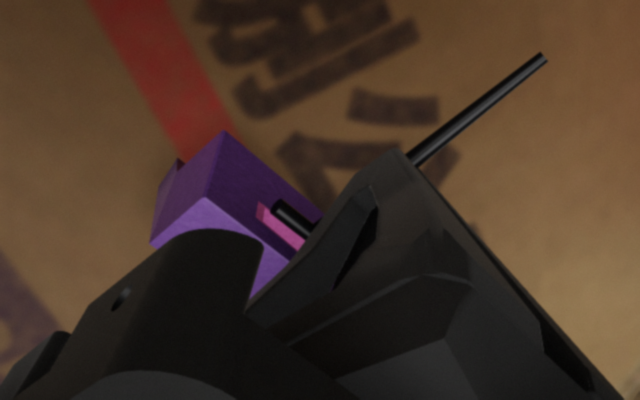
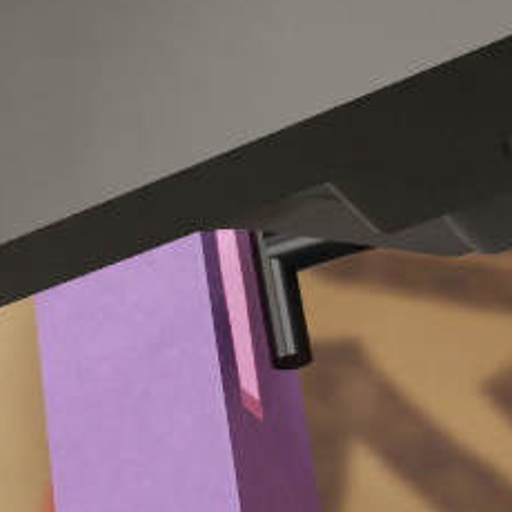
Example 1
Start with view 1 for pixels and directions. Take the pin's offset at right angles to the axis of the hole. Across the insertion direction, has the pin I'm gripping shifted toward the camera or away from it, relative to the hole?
It has shifted toward the camera.

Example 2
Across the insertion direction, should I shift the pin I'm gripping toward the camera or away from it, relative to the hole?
I should shift it away from the camera.

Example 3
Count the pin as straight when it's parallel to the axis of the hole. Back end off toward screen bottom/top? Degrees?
Toward screen top, 2°

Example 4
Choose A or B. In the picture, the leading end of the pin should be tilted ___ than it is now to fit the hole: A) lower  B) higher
B
